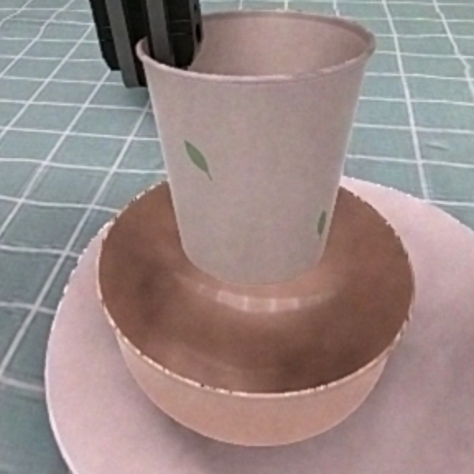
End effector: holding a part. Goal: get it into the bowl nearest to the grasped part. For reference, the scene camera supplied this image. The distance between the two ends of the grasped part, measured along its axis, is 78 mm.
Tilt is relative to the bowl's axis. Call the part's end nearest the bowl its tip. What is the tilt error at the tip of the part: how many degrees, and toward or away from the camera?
8° toward the camera

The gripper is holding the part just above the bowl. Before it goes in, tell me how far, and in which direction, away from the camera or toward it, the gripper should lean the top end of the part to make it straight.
8 degrees, toward the camera
